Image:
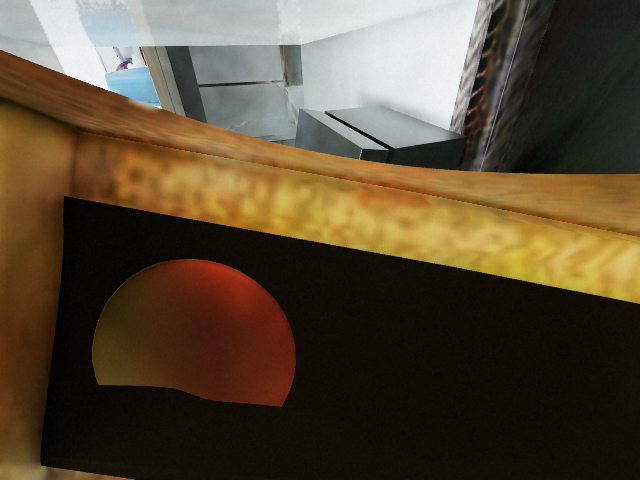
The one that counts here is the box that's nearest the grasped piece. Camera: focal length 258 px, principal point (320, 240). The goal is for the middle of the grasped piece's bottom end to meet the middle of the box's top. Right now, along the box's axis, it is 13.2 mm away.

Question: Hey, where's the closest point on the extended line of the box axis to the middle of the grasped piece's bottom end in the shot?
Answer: (333, 191)
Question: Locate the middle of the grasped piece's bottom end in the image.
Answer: (333, 190)
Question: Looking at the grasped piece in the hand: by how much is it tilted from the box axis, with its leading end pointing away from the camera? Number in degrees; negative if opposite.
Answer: 6
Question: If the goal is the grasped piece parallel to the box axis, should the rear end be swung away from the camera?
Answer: Yes
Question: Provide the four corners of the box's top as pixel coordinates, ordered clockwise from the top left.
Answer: (324, 110), (395, 148), (372, 270), (323, 210)
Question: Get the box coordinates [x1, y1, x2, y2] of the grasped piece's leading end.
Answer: [302, 110, 389, 275]
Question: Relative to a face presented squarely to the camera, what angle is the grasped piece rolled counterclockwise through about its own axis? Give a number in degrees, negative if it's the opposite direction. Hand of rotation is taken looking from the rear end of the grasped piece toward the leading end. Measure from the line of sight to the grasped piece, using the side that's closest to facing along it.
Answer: -27
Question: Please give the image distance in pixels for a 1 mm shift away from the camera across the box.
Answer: 0.5
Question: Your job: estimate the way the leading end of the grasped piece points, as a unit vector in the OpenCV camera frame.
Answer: [0.89, -0.11, 0.44]
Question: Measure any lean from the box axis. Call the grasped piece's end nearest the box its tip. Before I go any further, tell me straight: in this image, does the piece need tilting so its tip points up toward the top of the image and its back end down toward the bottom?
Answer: Yes
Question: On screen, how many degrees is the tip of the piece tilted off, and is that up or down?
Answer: 9°, down
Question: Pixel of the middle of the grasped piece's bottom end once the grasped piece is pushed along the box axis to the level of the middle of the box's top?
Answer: (347, 187)
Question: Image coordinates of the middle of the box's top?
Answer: (348, 188)
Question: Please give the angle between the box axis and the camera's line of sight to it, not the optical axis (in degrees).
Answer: 63
